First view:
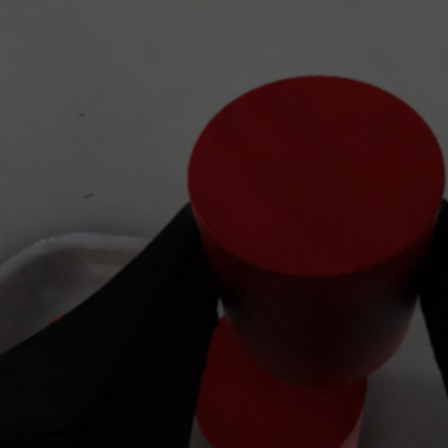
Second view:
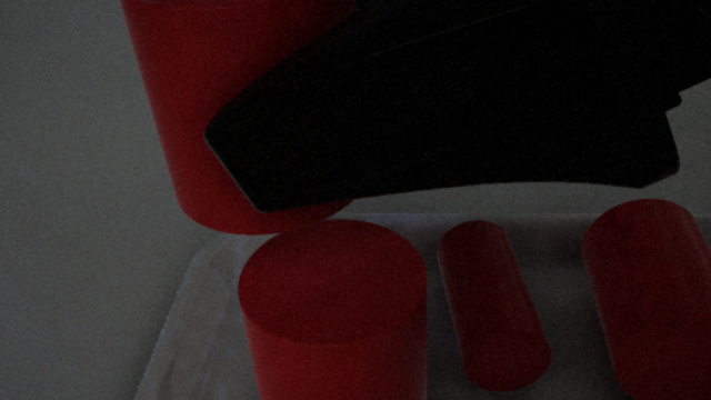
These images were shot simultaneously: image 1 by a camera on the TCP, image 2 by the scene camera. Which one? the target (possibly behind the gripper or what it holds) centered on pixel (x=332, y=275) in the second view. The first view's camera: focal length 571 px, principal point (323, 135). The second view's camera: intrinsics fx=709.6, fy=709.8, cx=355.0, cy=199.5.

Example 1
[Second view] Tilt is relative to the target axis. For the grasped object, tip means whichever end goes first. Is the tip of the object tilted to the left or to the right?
The tip is tilted to the right.
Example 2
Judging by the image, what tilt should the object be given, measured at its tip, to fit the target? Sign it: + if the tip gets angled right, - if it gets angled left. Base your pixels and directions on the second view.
-2°
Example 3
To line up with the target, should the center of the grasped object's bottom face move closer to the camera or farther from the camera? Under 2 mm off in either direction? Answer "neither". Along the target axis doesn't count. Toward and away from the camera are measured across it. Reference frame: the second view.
Closer
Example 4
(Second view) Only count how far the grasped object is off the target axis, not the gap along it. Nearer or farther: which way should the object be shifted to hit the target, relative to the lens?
Nearer
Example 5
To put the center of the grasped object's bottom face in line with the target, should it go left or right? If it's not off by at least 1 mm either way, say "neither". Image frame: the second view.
Right
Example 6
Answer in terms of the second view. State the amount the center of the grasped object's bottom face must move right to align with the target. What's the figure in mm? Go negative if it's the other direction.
+10.6
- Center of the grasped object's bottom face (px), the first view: (319, 290)
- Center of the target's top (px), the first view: (279, 373)
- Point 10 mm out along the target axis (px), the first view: (276, 359)
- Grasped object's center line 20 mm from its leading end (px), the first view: (318, 247)
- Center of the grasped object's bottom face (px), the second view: (273, 175)
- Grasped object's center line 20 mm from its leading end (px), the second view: (259, 98)
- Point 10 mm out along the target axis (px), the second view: (328, 242)
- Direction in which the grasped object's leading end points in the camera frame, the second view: [0.09, 0.81, 0.58]
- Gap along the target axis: 22.5 mm
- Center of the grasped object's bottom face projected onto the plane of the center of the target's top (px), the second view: (284, 250)
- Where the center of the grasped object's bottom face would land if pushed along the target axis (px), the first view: (320, 327)
